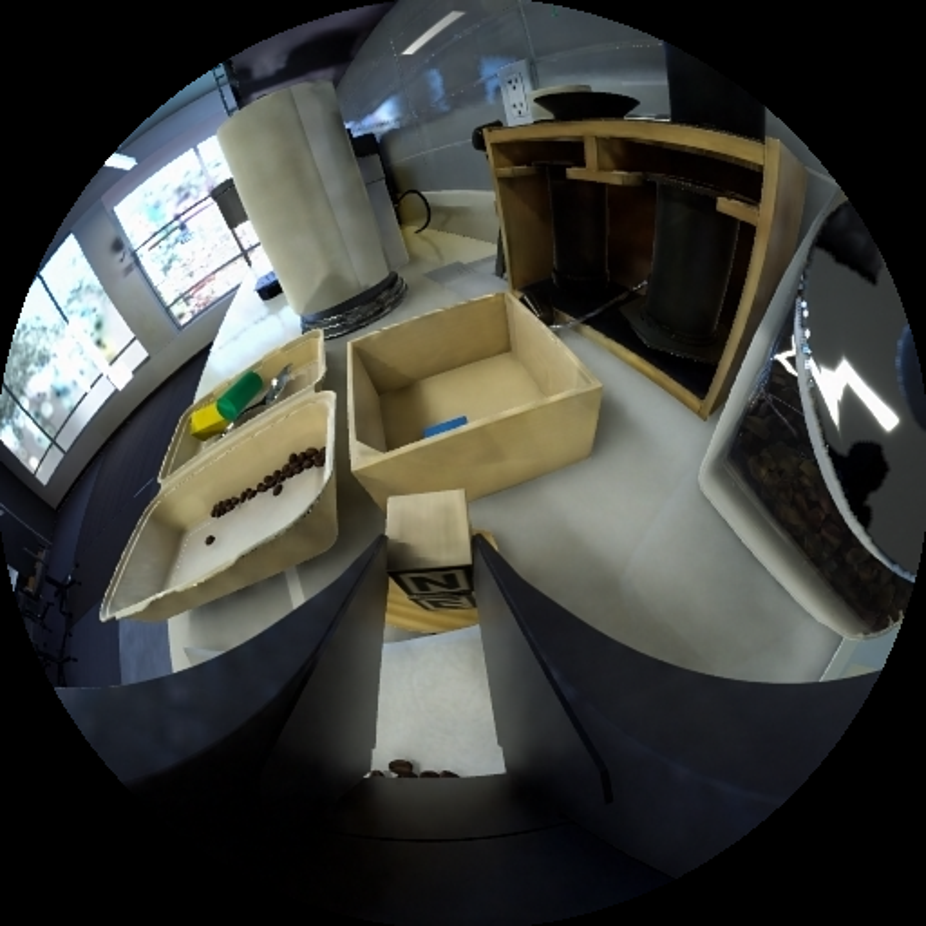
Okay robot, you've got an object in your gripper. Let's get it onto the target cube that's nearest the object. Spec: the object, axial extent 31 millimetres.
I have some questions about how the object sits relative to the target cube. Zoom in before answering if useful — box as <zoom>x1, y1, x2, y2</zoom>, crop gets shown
<zoom>360, 460, 550, 650</zoom>
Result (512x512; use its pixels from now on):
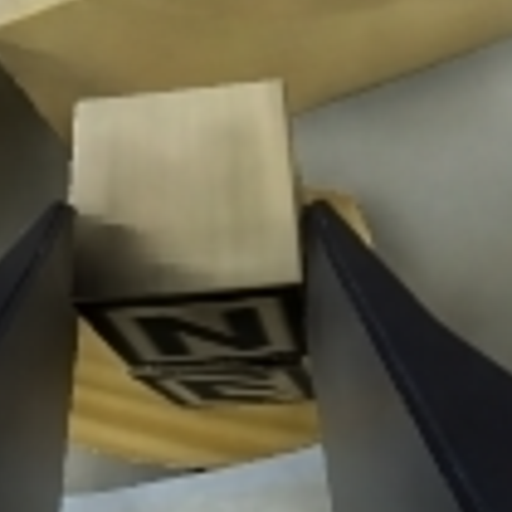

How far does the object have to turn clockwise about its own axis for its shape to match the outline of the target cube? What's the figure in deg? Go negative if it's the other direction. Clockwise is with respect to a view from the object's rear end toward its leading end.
3

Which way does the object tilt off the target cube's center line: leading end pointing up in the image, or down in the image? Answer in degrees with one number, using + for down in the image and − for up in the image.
4

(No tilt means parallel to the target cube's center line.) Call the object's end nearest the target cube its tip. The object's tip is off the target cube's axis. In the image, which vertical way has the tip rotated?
Down

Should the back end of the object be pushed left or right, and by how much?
Left, 5°

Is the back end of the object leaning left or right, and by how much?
Right, 5°
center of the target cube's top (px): (210, 284)
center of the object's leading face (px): (219, 275)
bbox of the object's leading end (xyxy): [129, 183, 321, 371]
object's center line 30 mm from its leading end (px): (183, 187)
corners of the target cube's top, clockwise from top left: (128, 211), (295, 194), (303, 365), (122, 374)
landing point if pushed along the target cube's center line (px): (227, 285)
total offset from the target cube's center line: 0.0029 m
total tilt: 6°
